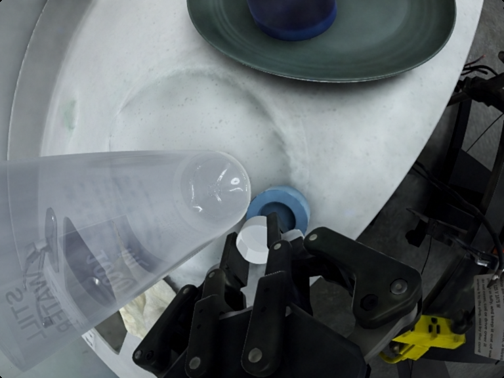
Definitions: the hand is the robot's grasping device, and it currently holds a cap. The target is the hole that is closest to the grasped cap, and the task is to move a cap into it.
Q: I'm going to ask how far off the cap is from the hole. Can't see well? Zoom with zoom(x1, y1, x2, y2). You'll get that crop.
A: zoom(200, 180, 320, 300)
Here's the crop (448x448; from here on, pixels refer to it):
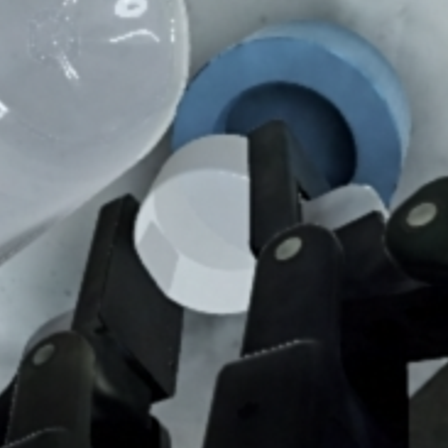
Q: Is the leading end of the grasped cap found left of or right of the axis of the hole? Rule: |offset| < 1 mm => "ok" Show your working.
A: Leading end at (227, 205), hole at (282, 155)
Gap along the axis ≈ 9.4 mm
Pushed straight in, it lands at (240, 189)
Its miss has a component of 40.9 px left
Scale that way ≈ 4.76 px/mm
Offset = 40.9 / 4.76 = 8.6 mm
Answer: left
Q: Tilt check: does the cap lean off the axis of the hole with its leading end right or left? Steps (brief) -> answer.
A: Leading end at (227, 205)
10 mm back along its center line: (220, 226)
If it were straight, that would be at (211, 223)
The difference has a component of 8.7 px right
At about 5.19 px/mm, that's 8.7 / 5.19 = 1.7 mm
Its tail end leans asin(1.7 / 10) = 10° that way, so its leading end points left
Answer: left
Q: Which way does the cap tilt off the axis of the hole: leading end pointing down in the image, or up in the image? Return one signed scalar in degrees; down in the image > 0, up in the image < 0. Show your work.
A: Leading end at (227, 205)
10 mm back along its center line: (220, 226)
If it were straight, that would be at (211, 223)
The difference has a component of 2.2 px down in the image
At about 4.92 px/mm, that's 2.2 / 4.92 = 0.4 mm
Its tail end leans asin(0.4 / 10) = 2° that way, so its leading end points up in the image
Answer: -2
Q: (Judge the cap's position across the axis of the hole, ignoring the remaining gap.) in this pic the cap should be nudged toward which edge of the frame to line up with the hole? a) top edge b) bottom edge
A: a
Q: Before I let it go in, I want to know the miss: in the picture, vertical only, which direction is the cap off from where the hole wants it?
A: Down
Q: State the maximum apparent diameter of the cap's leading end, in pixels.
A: 150 px
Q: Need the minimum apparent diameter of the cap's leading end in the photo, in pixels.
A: 135 px
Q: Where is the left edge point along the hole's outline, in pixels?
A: (209, 148)
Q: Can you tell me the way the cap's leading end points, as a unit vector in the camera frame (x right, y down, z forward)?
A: [0.16, -0.20, 0.97]
